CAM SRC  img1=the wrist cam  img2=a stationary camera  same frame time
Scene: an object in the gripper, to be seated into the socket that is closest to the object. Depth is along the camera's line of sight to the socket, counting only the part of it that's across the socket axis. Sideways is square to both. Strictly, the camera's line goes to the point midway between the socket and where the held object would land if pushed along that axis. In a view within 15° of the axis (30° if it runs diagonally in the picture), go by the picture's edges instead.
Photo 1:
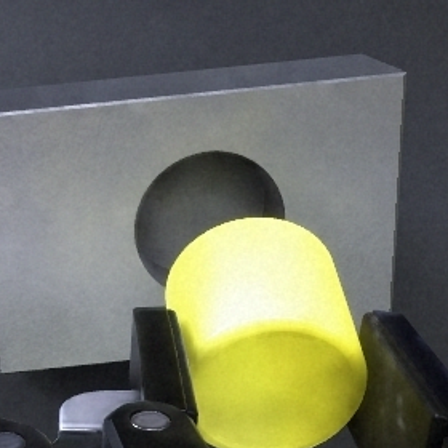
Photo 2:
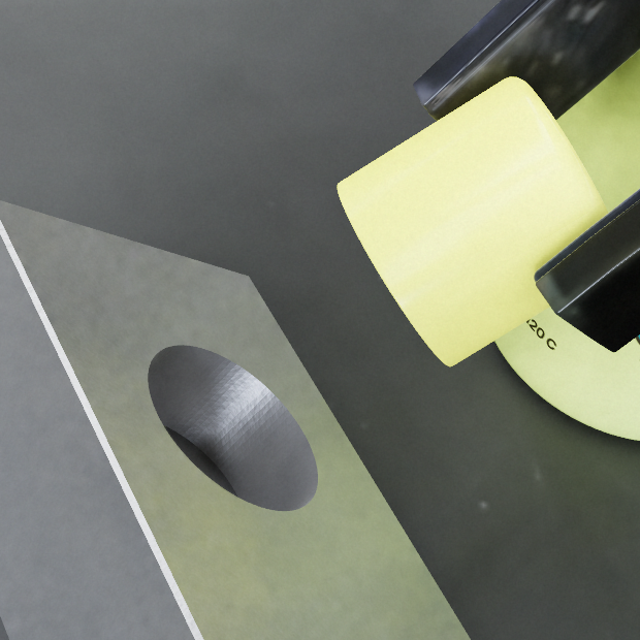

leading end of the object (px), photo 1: x=249, y=290
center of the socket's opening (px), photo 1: x=209, y=227
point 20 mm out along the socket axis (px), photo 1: x=230, y=256
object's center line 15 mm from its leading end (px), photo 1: x=260, y=340
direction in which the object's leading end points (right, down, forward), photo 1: [0.02, -0.64, 0.76]
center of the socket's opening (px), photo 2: x=238, y=425
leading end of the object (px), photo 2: x=395, y=276
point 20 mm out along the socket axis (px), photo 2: x=324, y=340
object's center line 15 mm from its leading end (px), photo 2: x=484, y=221
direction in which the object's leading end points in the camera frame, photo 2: [-0.85, 0.51, 0.11]
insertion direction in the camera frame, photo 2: [-0.71, 0.64, 0.30]
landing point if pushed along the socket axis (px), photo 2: x=244, y=423
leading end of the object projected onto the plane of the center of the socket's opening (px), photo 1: x=212, y=234

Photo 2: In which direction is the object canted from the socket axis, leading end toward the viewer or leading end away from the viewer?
toward

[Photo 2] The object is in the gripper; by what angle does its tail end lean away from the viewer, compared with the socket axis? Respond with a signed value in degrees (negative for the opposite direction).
9.3

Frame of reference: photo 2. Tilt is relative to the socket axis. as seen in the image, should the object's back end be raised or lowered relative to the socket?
it should be raised.

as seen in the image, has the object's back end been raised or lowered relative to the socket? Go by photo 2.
it's been lowered.

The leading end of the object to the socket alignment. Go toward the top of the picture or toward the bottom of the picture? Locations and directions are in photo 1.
up
